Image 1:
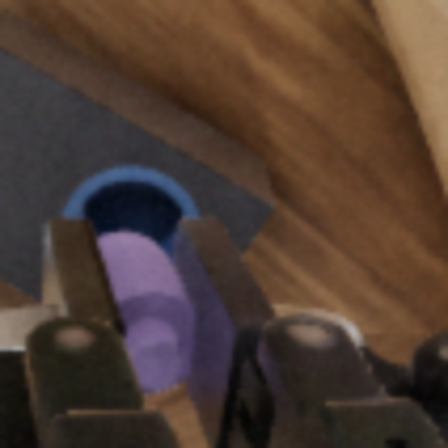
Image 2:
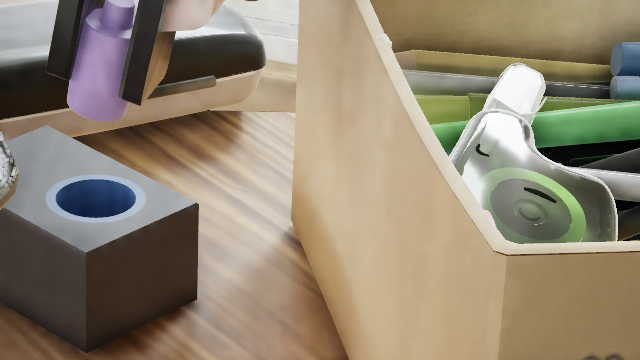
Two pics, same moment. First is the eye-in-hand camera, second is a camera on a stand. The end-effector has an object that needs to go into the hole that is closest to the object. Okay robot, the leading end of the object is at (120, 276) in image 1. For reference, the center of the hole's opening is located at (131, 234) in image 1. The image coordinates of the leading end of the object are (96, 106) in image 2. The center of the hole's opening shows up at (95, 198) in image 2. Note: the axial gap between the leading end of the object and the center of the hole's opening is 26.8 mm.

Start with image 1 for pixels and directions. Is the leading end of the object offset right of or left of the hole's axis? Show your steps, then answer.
Leading end at (120, 276), hole at (131, 234)
Gap along the axis ≈ 26.8 mm
Pushed straight in, it lands at (127, 219)
Its miss has a component of 5.2 px left
Scale that way ≈ 5.16 px/mm
Offset = 5.2 / 5.16 = 1.0 mm
Final answer: left
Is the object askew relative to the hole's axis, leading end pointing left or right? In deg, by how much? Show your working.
Leading end at (120, 276)
30 mm back along its center line: (152, 358)
If it were straight, that would be at (110, 361)
The difference has a component of 41.3 px right
At about 6.89 px/mm, that's 41.3 / 6.89 = 6.0 mm
Its tail end leans asin(6.0 / 30) = 12° that way, so its leading end points left
Final answer: 12 deg left
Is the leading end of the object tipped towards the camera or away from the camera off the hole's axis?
away
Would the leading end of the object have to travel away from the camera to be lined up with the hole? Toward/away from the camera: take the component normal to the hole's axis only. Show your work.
Image 1: leading end at (120, 276), hole at (131, 234)
Image 2: leading end at (96, 106), hole at (95, 198)
Let g be the gap along the axis, d the offset away from image 1's camera, and s the offset to the right in image 1
s ≈ -1.0 mm
In image 1 it looks 7.1 mm out along the axis: 0.38 g + 0.93 d + 0.01 s = 7.1
In image 2 it looks 25.0 mm out along the axis: 0.88 g - 0.44 d - 0.19 s = 25.0
Solving: g = 26.6 mm, d = -3.2 mm
Final answer: yes
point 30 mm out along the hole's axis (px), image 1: (123, 301)
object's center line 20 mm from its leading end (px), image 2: (110, 43)
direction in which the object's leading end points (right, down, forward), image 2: [-0.24, 0.84, 0.49]
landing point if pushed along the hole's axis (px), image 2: (96, 192)
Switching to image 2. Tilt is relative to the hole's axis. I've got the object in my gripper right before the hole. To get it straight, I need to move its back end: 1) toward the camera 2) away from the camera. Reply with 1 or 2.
2
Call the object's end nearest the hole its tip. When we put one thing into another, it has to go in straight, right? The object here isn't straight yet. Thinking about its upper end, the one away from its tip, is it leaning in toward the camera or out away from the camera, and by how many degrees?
In toward the camera, 3 degrees.
